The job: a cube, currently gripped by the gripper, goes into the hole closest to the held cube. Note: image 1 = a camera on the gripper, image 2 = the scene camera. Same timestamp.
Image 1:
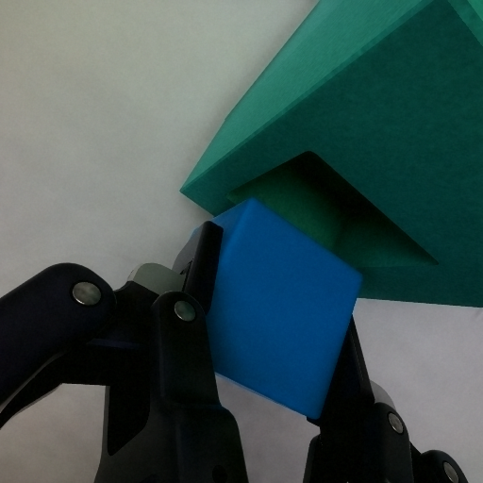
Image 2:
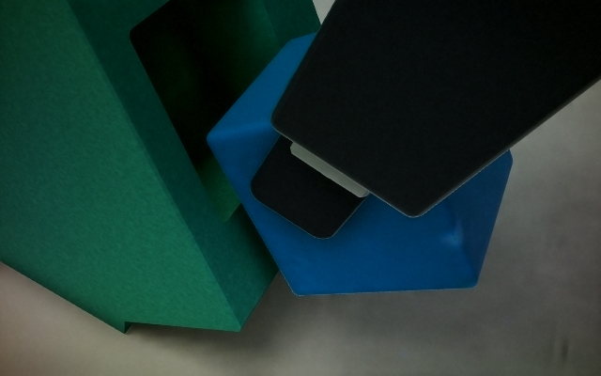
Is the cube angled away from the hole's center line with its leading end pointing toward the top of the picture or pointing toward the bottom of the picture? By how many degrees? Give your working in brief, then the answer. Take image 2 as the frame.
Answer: Leading end at (290, 164)
10 mm back along its center line: (321, 159)
If it were straight, that would be at (322, 162)
The difference has a component of 3.3 px toward the top of the picture
At about 3.87 px/mm, that's 3.3 / 3.87 = 0.9 mm
Its rear end leans asin(0.9 / 10) = 5° that way, so its leading end points toward the bottom of the picture
Answer: down, 5 deg
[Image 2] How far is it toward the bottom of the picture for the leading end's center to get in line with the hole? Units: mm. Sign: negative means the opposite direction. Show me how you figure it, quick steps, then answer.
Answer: Leading end at (290, 164), hole at (232, 81)
Gap along the axis ≈ 5.2 mm
Pushed straight in, it lands at (274, 165)
Its miss has a component of 87.5 px toward the bottom of the picture
Scale that way ≈ 3.87 px/mm
Offset = 87.5 / 3.87 = 22.6 mm
Answer: -22.6
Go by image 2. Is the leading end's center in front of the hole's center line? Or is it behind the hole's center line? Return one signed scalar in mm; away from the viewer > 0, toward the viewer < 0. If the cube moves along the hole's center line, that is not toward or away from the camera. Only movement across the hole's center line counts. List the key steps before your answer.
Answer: Image 2: leading end at (290, 164), hole at (232, 81)
Image 1: leading end at (271, 248), hole at (317, 225)
Let g be the gap along the axis, d the offset away from image 2's camera, and s the offset downward in image 2
s ≈ 22.6 mm
In image 2 it looks 11.7 mm out along the axis: 0.8 g + 0.6 d - 0.05 s = 11.7
In image 1 it looks -12.0 mm across the axis (right is positive): 0.51 d - 0.86 s = -12.0
Solving: g = 5.1 mm, d = 14.6 mm
Answer: 14.6
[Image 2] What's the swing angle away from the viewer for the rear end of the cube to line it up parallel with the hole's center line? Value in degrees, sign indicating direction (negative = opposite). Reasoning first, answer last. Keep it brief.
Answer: Leading end at (290, 164)
10 mm back along its center line: (321, 159)
If it were straight, that would be at (322, 162)
The difference has a component of 0.3 px toward the viewer
At about 1.96 px/mm, that's 0.3 / 1.96 = 0.2 mm
Its rear end leans asin(0.2 / 10) = 1° that way, so its leading end points away from the viewer
Answer: 1
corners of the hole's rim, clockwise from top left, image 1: (223, 195), (310, 148), (441, 265), (322, 268)
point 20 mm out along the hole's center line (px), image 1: (291, 280)
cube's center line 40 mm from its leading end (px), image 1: (228, 347)
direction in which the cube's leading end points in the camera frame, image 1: [0.40, -0.84, 0.37]
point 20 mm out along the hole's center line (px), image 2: (300, 71)
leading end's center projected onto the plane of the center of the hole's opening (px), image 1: (277, 236)
